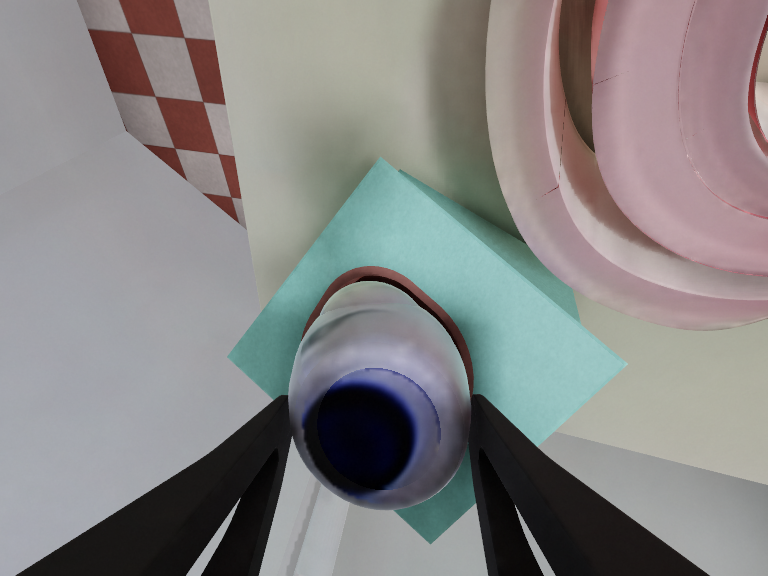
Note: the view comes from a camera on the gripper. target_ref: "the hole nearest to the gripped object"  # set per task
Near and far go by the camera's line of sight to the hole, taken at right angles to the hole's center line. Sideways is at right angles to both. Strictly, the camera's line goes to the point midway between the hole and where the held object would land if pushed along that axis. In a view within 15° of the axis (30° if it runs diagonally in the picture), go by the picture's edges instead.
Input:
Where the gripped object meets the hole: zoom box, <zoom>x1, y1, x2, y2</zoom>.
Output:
<zoom>290, 260, 570, 540</zoom>
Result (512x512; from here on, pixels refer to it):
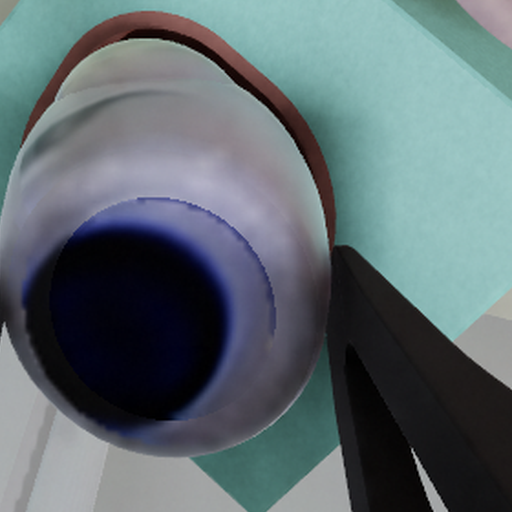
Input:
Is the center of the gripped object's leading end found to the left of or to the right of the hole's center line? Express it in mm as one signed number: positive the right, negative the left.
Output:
0.6
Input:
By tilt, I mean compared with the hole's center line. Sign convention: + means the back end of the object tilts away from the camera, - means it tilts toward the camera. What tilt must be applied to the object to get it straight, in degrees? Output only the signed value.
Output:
+4.9
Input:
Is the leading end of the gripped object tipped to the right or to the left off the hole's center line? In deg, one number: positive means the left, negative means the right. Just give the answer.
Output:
8.6
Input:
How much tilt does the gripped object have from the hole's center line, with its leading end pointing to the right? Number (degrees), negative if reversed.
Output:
-8.6
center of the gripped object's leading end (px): (168, 203)
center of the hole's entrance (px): (172, 190)
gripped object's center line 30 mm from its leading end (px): (165, 268)
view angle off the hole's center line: 21.2°
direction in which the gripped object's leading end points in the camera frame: [0.01, -0.11, 0.99]
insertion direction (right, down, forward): [0.18, -0.11, 0.98]
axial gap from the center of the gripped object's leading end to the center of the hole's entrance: 7.5 mm
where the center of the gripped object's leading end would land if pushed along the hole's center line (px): (174, 191)
